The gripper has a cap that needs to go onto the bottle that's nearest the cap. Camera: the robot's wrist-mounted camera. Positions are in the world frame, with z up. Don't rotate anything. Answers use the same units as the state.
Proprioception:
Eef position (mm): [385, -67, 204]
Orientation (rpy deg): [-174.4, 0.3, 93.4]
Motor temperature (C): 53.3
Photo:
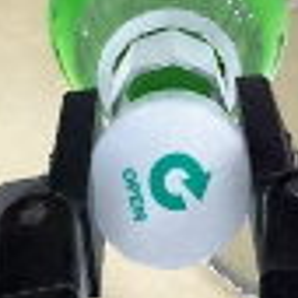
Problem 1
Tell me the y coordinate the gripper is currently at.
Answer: -67
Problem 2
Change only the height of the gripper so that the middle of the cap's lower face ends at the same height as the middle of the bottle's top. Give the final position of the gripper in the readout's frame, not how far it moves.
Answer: [385, -67, 195]
